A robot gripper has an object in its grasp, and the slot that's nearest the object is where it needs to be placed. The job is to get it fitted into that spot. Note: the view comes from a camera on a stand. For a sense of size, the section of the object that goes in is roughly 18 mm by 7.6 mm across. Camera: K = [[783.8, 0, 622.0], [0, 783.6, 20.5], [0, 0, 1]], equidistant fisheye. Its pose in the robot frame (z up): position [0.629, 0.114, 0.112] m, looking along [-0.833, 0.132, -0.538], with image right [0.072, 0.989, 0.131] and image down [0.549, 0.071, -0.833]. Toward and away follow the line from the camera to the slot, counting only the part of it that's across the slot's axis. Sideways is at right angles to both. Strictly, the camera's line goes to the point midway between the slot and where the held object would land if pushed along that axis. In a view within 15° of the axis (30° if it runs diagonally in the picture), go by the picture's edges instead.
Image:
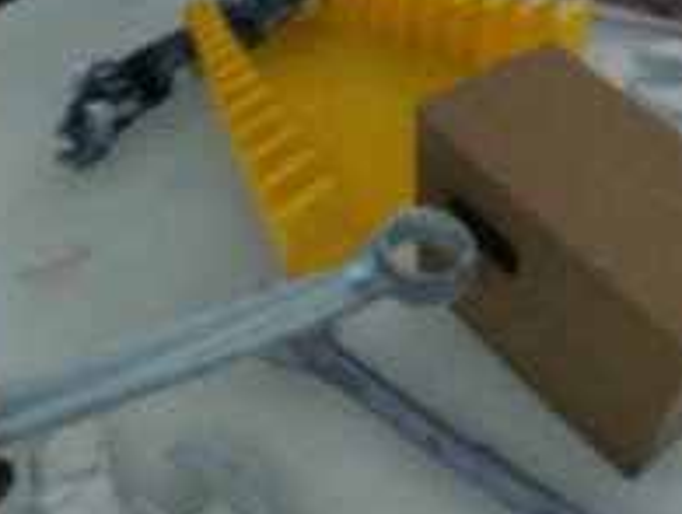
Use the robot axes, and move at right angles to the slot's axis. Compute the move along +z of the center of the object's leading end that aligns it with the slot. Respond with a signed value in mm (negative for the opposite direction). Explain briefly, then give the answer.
Move toward the bottom of the picture ≈ 0.5 mm, along [0.61, 0.57, -0.55]
Move to the far side ≈ -0.5 mm, along [-0.40, -0.38, -0.83]
z: 0.5 × -0.55 + -0.5 × -0.83 = 0.1 mm
Final answer: 0.1
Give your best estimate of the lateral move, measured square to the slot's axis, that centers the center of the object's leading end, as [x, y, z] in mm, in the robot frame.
[0.5, 0.5, 0.1]
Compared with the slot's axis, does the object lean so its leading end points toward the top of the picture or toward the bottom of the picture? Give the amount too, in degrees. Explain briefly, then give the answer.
Leading end at (465,239)
50 mm back along its center line: (203,343)
If it were straight, that would be at (219,383)
The difference has a component of 42.2 px toward the top of the picture
At about 6.68 px/mm, that's 42.2 / 6.68 = 6.3 mm
Its rear end leans asin(6.3 / 50) = 7° that way, so its leading end points toward the bottom of the picture
Final answer: 7 degrees down
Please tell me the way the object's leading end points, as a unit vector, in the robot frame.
[-0.64, 0.75, -0.15]
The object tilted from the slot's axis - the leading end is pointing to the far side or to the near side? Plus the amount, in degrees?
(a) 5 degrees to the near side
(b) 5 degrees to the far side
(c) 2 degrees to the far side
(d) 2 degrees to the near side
b
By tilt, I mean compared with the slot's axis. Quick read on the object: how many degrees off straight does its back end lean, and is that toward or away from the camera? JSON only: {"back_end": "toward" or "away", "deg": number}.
{"back_end": "toward", "deg": 5}
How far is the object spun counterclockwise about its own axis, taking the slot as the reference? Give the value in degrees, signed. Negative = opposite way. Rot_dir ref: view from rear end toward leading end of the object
-1
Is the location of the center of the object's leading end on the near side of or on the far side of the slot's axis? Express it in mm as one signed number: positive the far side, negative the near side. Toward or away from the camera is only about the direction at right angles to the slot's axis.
0.5
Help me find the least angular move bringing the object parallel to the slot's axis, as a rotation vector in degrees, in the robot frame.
[6, 6, 3]
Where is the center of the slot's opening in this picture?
(481,233)
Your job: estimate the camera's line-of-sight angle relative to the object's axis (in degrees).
61
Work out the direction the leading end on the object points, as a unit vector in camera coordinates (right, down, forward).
[0.68, -0.18, 0.71]
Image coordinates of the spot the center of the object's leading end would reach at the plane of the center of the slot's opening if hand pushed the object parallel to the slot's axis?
(479,231)
